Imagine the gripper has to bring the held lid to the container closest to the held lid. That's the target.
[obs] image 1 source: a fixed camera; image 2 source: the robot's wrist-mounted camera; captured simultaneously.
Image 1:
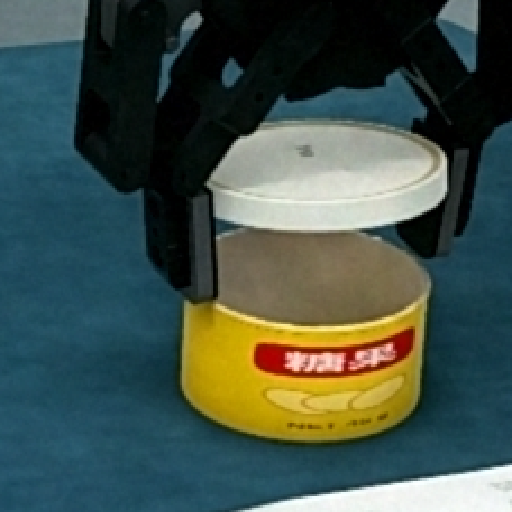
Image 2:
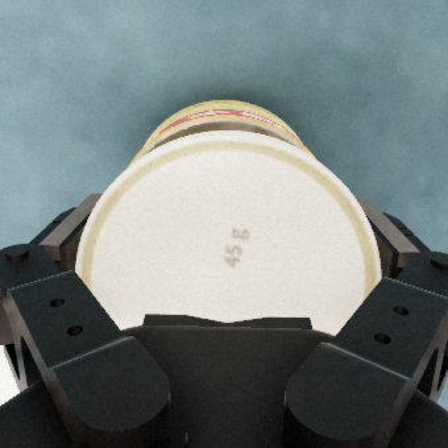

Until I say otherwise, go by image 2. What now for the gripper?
Tilt the held lid's back end 7.1° away from the camera, pivoting on its leading end. Shift the held lid 0.9 mm toward the camera. Then push it straight on.
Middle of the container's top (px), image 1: [307, 274]
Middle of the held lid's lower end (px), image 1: [316, 188]
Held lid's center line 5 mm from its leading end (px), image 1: [315, 172]
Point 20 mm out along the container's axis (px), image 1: [311, 212]
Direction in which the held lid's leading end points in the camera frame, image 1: [-0.01, 0.93, 0.37]
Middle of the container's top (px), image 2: [224, 227]
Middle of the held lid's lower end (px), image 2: [226, 273]
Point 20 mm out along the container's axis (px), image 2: [224, 256]
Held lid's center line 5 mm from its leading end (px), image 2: [226, 280]
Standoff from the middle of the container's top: 27.9 mm
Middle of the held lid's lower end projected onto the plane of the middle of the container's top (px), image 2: [225, 229]
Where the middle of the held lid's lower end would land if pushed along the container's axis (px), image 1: [310, 275]

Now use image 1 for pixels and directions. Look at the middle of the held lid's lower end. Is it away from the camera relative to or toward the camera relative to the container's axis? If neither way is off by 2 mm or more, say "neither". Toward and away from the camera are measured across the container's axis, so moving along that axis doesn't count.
neither

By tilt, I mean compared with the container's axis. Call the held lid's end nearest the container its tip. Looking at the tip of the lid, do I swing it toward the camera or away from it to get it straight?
Away

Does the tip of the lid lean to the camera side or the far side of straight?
It leans to the camera side, by 5.8°.
